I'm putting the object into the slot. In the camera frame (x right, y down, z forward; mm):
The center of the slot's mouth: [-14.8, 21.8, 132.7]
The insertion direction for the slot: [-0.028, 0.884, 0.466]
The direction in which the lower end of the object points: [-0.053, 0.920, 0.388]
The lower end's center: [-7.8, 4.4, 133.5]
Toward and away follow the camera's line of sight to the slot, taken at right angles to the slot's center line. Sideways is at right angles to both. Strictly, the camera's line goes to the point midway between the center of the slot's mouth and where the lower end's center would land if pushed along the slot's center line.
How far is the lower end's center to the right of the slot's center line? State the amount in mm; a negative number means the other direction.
7

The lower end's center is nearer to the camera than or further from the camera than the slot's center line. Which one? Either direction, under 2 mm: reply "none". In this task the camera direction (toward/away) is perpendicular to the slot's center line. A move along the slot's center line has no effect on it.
Further

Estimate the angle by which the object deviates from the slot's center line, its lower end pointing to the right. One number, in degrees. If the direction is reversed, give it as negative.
-2

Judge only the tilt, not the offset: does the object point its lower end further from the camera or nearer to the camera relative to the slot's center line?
Nearer
